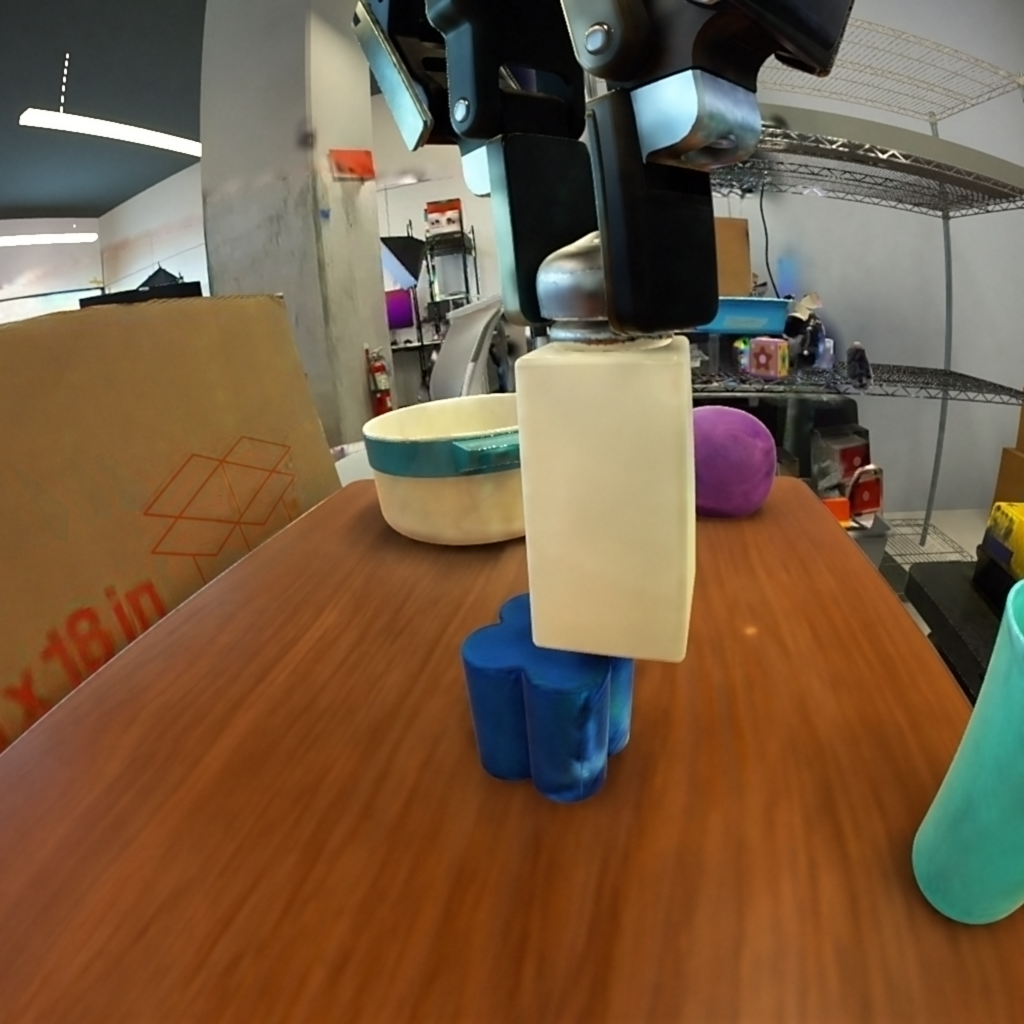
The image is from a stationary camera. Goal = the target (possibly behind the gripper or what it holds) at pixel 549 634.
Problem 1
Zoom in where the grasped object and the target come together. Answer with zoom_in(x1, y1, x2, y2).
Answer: zoom_in(280, 270, 800, 790)
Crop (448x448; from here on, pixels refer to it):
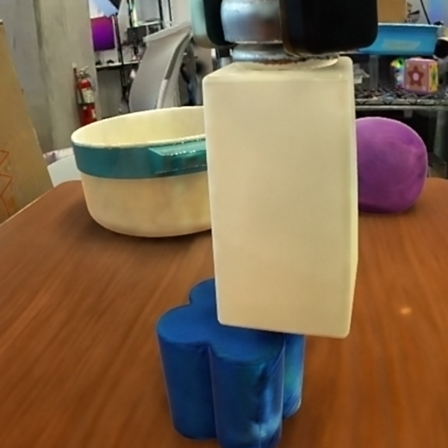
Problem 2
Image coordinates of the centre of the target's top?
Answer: (232, 313)
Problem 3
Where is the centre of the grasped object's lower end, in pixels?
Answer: (294, 291)
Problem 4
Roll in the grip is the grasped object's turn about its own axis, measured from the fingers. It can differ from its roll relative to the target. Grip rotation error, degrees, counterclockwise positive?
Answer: +34°
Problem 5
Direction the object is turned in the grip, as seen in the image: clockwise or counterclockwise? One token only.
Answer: counterclockwise
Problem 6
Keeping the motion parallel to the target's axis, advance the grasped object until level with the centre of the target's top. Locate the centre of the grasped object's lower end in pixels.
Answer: (293, 318)
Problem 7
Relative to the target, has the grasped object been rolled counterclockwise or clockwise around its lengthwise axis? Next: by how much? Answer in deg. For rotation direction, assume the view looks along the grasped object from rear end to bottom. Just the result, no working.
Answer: Counterclockwise, 11°
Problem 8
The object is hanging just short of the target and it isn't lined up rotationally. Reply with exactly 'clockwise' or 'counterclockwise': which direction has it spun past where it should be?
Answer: counterclockwise
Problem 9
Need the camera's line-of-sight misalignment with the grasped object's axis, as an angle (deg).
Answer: 53°
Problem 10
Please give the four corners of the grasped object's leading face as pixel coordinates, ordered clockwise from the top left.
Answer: (252, 252), (357, 261), (348, 341), (216, 325)
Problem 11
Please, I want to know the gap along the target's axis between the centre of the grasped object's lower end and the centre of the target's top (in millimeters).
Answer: 8.8 mm
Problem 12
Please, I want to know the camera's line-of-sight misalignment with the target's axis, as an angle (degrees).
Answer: 55°
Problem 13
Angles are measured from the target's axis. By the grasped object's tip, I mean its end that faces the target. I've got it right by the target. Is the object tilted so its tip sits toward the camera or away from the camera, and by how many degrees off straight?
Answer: Tip away from the camera, 4°
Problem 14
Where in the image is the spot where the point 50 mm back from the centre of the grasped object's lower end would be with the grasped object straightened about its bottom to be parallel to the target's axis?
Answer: (292, 99)
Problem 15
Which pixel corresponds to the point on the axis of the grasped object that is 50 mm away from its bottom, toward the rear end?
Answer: (288, 102)
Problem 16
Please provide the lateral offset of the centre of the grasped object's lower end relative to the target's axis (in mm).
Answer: 17.2 mm
